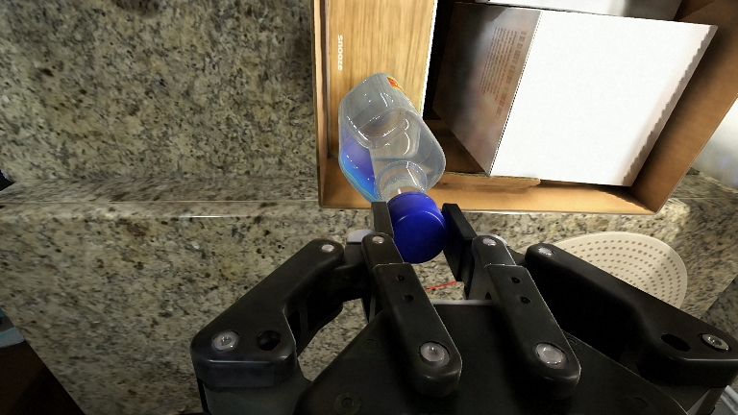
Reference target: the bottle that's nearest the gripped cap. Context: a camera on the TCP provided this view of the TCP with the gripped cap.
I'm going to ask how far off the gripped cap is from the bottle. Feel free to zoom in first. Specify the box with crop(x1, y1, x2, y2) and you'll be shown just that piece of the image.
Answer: crop(360, 150, 490, 280)
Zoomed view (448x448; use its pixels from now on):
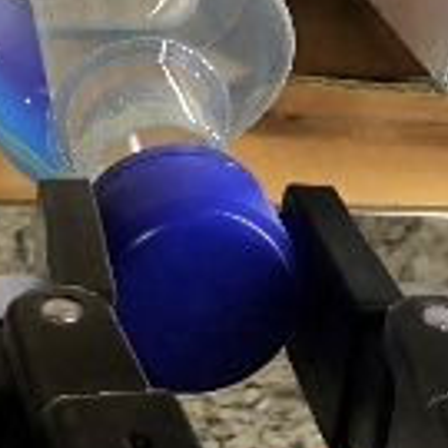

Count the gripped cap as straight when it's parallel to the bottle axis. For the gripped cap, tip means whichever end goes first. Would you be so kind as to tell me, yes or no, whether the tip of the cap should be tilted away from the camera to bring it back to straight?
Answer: No

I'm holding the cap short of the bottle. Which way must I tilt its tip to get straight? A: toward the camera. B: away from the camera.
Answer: A
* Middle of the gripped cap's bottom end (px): (171, 237)
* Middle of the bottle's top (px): (158, 186)
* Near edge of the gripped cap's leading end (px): (142, 148)
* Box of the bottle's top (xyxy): [80, 117, 236, 250]
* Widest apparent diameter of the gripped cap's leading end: 204 px
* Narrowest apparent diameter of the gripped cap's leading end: 180 px
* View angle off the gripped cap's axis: 27°
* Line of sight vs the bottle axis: 34°
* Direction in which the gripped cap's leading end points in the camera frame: [-0.04, -0.40, 0.91]
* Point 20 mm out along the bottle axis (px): (181, 258)
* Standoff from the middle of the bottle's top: 14.3 mm
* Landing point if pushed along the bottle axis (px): (155, 186)
